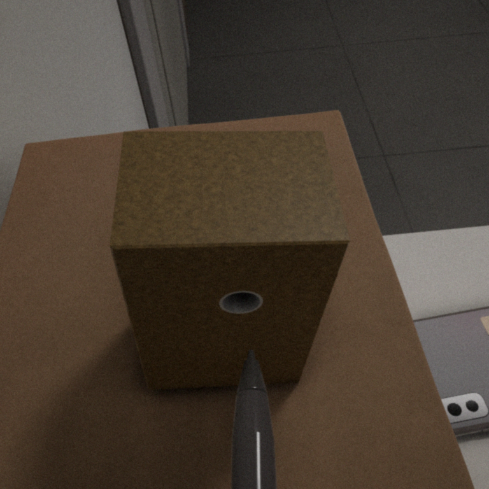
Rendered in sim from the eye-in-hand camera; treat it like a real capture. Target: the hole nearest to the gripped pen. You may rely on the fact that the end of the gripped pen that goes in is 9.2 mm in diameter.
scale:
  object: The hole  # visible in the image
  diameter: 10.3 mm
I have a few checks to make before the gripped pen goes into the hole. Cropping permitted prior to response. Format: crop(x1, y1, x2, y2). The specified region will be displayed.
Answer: crop(130, 209, 410, 489)
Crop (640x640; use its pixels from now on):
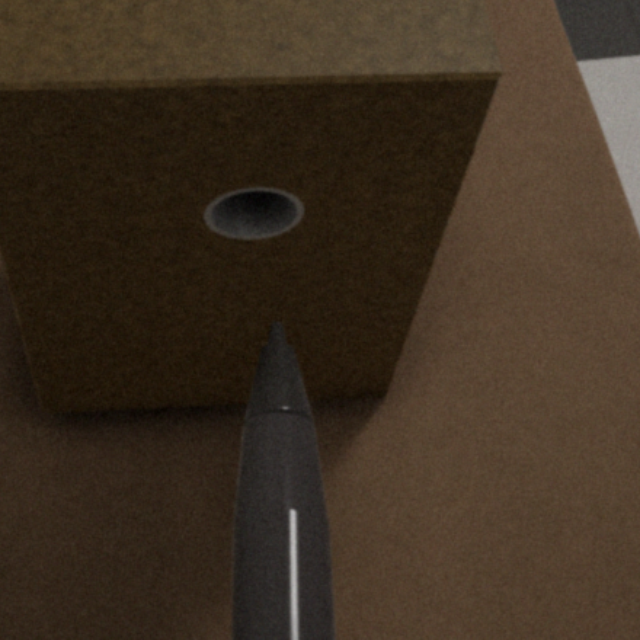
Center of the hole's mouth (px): (254, 214)
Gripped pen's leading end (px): (276, 321)
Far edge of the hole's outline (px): (256, 236)
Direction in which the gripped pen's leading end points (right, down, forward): [-0.01, -0.74, 0.67]
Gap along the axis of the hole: 16.1 mm
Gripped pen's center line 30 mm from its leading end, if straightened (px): (301, 625)
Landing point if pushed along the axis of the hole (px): (265, 193)
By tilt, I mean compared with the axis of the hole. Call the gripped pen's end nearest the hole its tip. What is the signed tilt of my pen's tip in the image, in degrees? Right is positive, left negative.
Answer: 3°
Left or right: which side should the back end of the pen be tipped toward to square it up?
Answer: Right
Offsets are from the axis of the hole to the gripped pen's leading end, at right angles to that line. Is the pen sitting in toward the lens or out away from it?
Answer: in
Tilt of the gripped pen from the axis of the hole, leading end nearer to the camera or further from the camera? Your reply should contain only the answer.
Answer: Further
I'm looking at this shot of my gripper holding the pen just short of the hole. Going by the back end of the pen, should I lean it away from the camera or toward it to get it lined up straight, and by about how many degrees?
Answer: Away from the camera, 5°
